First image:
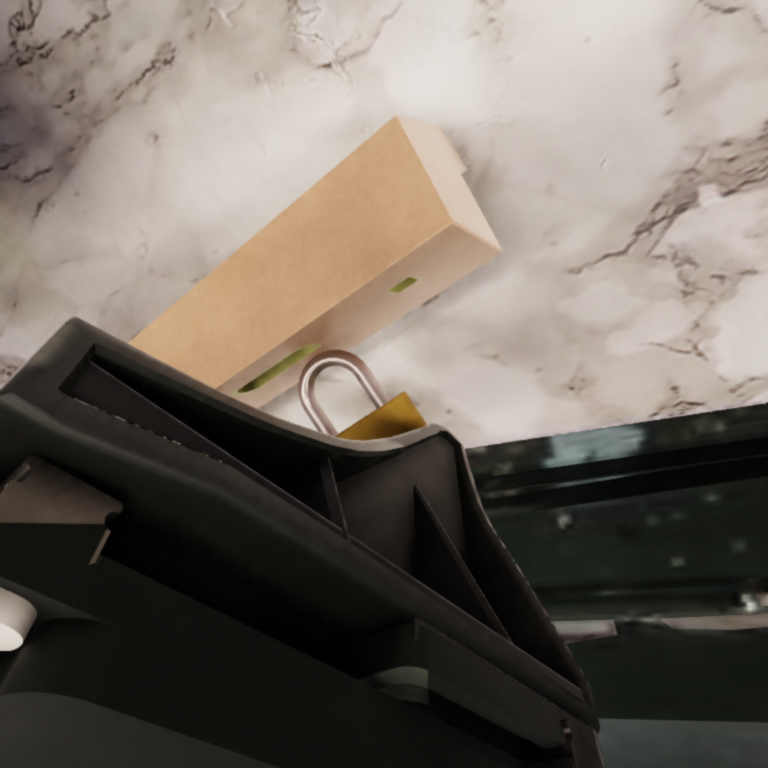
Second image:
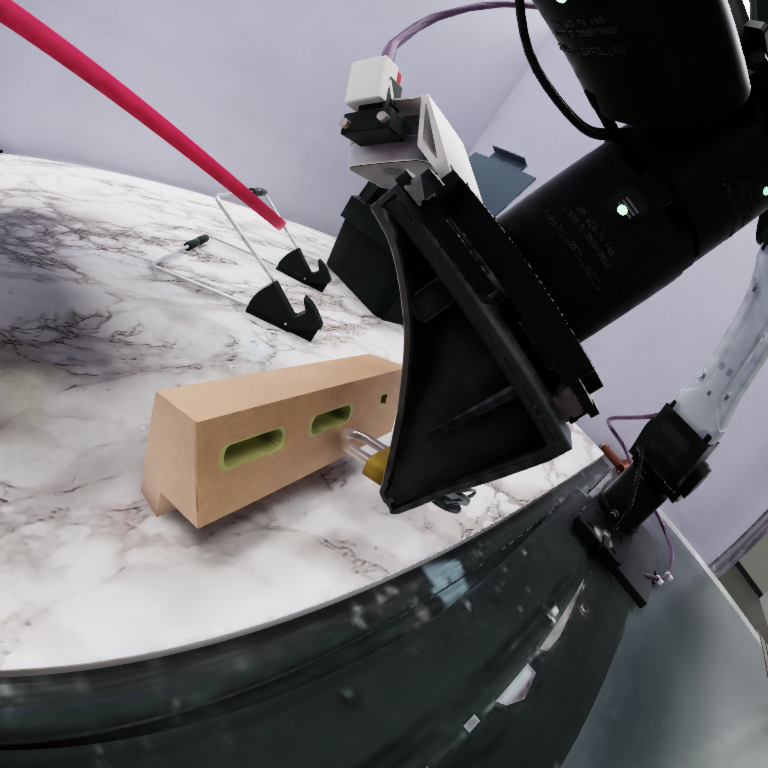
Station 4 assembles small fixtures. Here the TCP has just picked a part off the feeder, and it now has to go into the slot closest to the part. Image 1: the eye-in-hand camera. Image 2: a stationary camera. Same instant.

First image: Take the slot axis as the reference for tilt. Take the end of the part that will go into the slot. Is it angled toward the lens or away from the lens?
Toward the lens
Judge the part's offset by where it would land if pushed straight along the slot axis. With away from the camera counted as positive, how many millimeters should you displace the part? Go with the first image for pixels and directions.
-2.5 mm
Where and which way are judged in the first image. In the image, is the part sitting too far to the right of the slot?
Yes
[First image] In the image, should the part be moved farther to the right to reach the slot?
No
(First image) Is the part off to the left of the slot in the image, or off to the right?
It's off to the right.
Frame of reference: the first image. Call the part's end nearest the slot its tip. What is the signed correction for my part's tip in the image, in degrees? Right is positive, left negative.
8°
